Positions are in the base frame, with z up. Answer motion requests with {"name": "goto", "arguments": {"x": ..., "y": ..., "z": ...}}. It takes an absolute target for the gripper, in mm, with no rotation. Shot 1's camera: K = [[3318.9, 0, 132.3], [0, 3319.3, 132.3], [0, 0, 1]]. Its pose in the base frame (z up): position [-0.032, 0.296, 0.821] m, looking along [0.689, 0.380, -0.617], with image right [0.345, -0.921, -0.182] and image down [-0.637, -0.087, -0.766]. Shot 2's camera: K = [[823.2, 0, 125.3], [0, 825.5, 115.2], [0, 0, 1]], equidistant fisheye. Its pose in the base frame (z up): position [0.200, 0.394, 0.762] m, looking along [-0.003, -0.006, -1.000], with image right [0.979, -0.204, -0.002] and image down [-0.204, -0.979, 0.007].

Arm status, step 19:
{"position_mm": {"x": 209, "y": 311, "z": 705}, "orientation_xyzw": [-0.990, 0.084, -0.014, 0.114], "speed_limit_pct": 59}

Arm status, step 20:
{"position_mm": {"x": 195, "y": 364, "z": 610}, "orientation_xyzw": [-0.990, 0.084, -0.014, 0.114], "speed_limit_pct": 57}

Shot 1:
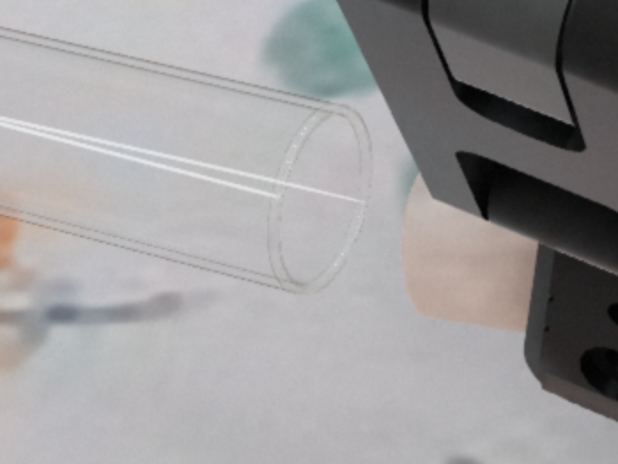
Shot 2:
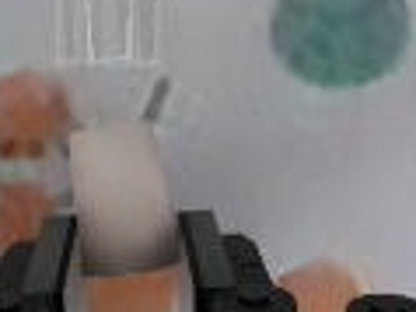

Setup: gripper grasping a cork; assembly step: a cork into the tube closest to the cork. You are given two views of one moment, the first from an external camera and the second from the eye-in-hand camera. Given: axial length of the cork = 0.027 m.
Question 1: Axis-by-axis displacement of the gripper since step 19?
{"x": -14, "y": 53, "z": -95}
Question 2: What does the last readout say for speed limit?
57%
